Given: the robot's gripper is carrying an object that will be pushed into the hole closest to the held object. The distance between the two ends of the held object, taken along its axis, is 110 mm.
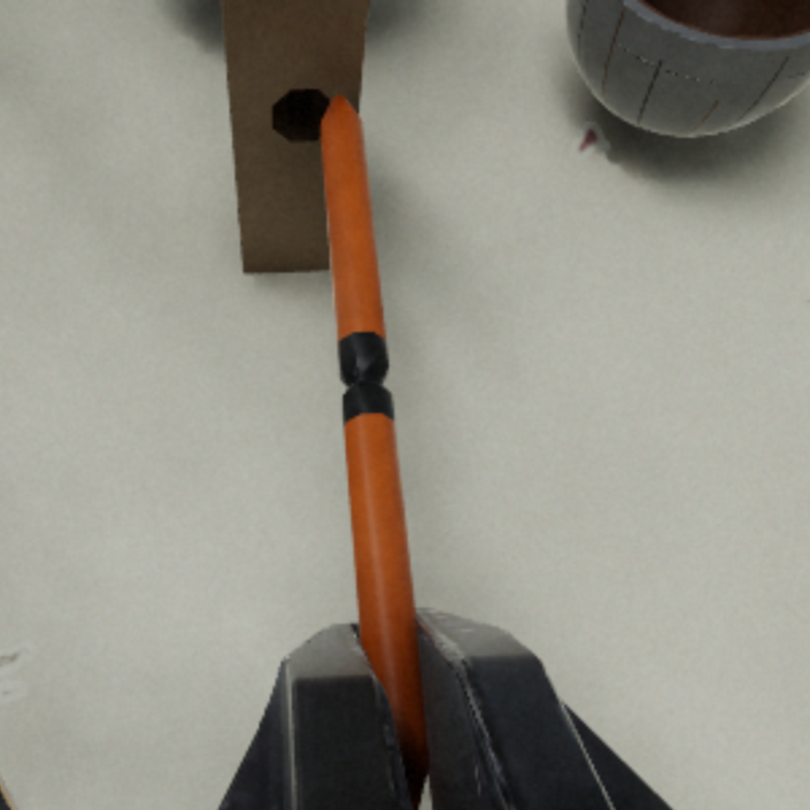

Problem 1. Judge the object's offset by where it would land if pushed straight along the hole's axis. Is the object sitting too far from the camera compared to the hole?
No

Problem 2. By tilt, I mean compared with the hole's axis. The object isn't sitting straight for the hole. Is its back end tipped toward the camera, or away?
Toward

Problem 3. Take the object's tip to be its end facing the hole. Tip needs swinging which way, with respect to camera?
Toward the camera.

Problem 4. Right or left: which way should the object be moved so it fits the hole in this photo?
left

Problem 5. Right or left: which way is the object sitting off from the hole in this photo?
right

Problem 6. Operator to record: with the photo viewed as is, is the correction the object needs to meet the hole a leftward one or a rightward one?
Leftward
